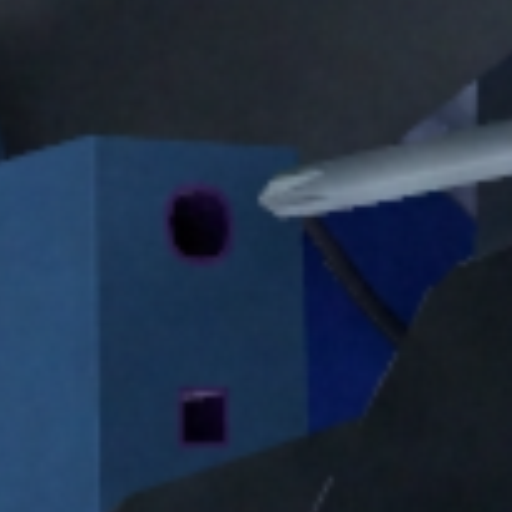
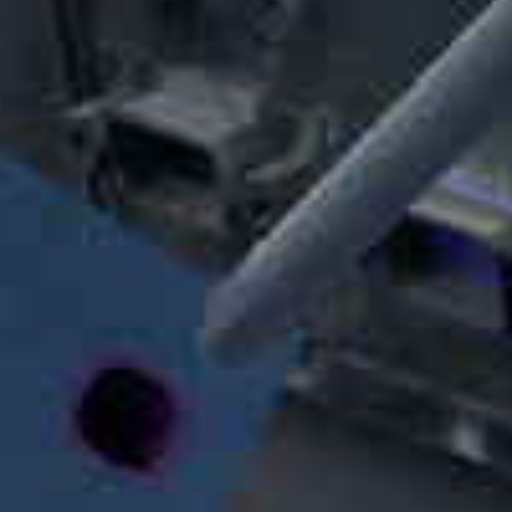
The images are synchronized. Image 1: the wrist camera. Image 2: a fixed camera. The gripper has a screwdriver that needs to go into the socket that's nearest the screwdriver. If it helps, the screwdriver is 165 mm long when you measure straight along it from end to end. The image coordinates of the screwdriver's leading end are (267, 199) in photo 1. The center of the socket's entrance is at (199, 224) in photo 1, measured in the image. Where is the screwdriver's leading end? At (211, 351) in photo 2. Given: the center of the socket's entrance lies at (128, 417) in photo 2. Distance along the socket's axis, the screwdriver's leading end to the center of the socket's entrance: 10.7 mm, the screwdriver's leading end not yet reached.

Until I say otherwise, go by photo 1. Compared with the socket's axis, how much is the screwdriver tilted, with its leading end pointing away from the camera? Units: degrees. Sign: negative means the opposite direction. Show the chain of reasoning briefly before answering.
If it were straight, the screwdriver would be seen about 37° from end-on
It's seen about 35° from end-on
Its rear end leans 37 - 35 = 2° towards the camera, so its leading end points away from the camera
So: 2

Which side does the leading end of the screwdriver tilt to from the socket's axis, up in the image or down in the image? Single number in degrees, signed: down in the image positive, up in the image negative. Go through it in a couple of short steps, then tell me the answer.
Leading end at (267, 199)
20 mm back along its center line: (411, 168)
If it were straight, that would be at (414, 158)
The difference has a component of 8.4 px down in the image
At about 12.55 px/mm, that's 8.4 / 12.55 = 0.7 mm
Its rear end leans asin(0.7 / 20) = 2° that way, so its leading end points up in the image
So: -2

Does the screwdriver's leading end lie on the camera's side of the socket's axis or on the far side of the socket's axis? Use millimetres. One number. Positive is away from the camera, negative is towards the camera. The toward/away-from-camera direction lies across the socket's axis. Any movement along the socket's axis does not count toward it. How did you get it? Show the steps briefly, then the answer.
Photo 1: leading end at (267, 199), socket at (199, 224)
Photo 2: leading end at (211, 351), socket at (128, 417)
Let g be the gap along the axis, d the offset away from photo 1's camera, and s the offset downward in photo 1
s ≈ -0.6 mm
In photo 1 it looks 5.8 mm out along the axis: 0.58 g + 0.81 d = 5.8
In photo 2 it looks 5.7 mm out along the axis: 0.47 g - 0.71 d - 0.52 s = 5.7
Solving: g = 10.7 mm, d = -0.5 mm
So: -0.5
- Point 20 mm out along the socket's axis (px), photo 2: (265, 301)
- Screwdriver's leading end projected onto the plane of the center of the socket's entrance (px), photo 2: (139, 412)
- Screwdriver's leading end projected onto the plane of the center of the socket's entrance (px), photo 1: (192, 219)

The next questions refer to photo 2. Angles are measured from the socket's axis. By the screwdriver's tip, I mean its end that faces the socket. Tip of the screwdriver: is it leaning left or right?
Right.

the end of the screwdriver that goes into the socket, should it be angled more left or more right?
left
